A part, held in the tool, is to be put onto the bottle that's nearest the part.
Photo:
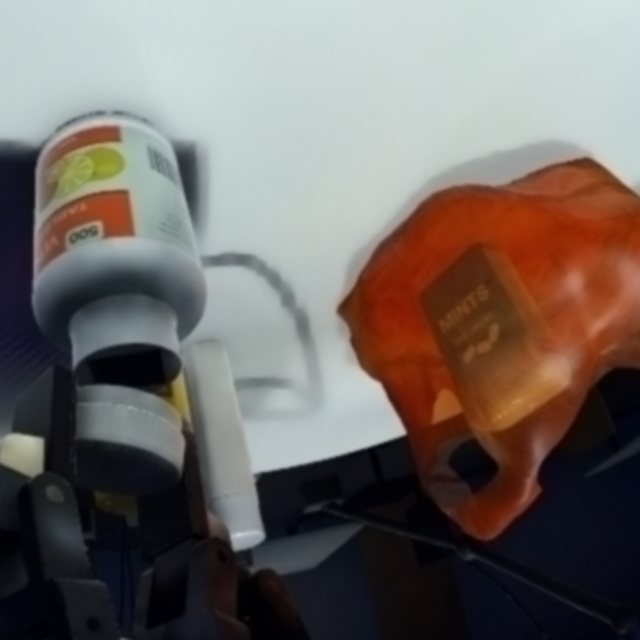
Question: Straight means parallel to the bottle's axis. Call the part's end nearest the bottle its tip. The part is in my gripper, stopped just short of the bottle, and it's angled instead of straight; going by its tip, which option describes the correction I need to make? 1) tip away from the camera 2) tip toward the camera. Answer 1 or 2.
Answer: 2

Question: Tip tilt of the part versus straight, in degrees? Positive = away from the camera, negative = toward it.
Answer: +3°

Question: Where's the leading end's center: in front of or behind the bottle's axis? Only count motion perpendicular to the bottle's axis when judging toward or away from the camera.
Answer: behind

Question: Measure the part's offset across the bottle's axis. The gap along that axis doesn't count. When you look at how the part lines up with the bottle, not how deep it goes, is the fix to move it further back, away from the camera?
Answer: No

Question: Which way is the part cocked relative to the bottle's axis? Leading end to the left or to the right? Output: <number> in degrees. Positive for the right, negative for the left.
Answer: 13

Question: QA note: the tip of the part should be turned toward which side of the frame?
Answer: Left

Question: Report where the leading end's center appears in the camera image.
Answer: (118, 418)

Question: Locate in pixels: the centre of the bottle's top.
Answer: (127, 372)

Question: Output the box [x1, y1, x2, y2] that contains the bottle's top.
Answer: [73, 342, 182, 397]

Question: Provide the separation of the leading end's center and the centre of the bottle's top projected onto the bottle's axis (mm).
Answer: 12

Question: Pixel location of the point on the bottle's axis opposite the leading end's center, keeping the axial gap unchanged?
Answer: (132, 410)

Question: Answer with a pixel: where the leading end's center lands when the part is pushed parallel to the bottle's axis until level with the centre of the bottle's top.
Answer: (115, 381)
